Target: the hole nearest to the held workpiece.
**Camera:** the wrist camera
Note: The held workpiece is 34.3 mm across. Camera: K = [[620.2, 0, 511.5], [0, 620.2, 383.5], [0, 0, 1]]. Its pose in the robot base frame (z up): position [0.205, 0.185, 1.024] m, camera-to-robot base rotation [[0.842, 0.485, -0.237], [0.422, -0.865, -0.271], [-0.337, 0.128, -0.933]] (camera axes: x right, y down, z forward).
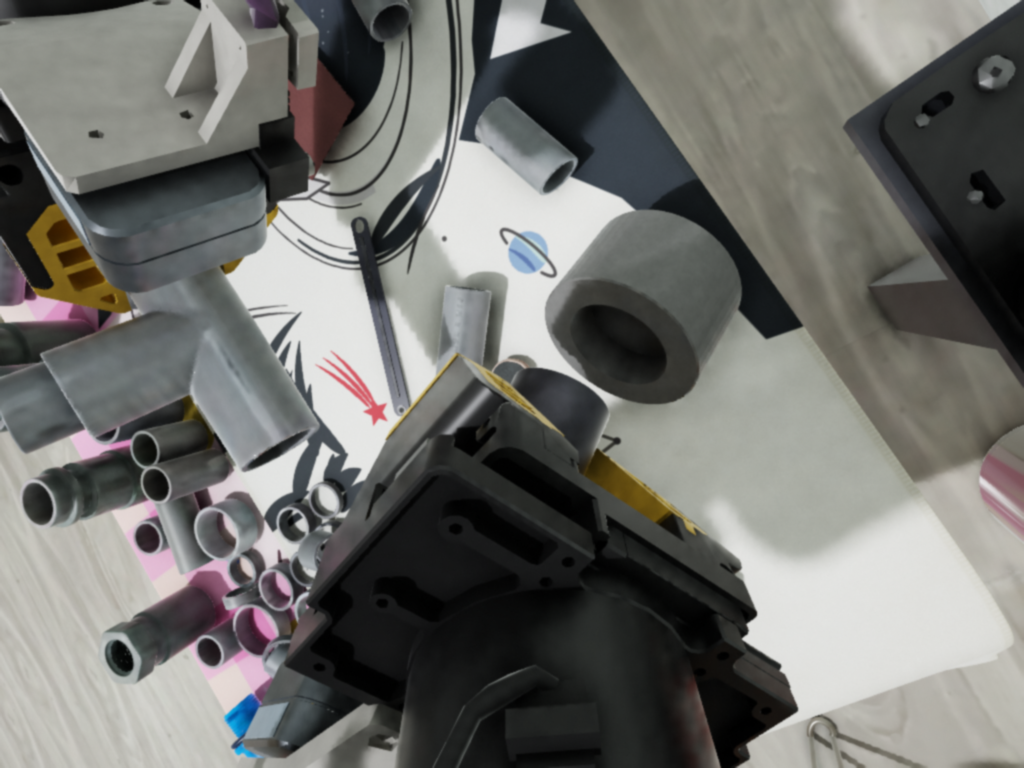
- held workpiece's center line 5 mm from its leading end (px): (555, 409)
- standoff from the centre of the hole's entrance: 31 mm
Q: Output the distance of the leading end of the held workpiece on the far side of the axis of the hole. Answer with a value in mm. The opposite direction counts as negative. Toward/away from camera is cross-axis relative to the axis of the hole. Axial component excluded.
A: -1
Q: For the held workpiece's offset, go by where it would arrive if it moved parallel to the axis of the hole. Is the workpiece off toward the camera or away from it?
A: toward
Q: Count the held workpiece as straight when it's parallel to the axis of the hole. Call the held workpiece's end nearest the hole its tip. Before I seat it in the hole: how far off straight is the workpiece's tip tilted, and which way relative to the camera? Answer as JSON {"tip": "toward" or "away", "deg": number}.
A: {"tip": "toward", "deg": 5.3}
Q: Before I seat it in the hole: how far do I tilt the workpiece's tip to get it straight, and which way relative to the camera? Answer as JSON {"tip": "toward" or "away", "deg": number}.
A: {"tip": "away", "deg": 5.3}
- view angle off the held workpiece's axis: 65.5°
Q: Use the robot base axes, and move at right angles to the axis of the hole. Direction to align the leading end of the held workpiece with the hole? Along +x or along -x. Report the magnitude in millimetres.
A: 5 mm +x
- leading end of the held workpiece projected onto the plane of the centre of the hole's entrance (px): (604, 335)
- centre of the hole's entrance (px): (616, 346)
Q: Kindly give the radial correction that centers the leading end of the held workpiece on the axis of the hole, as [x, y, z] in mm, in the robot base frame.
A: [5.3, -1.6, -1.5]
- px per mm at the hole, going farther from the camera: 1.7
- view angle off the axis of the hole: 53.3°
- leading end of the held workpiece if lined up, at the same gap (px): (574, 408)
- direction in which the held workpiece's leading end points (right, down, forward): [0.42, -0.81, 0.40]
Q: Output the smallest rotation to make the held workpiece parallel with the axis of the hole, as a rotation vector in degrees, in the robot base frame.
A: [-7, -6, -5]
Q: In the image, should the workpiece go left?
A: No
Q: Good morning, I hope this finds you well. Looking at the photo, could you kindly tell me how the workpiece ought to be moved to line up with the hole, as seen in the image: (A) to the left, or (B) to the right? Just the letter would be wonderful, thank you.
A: B
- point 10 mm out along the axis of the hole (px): (603, 365)
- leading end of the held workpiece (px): (561, 397)
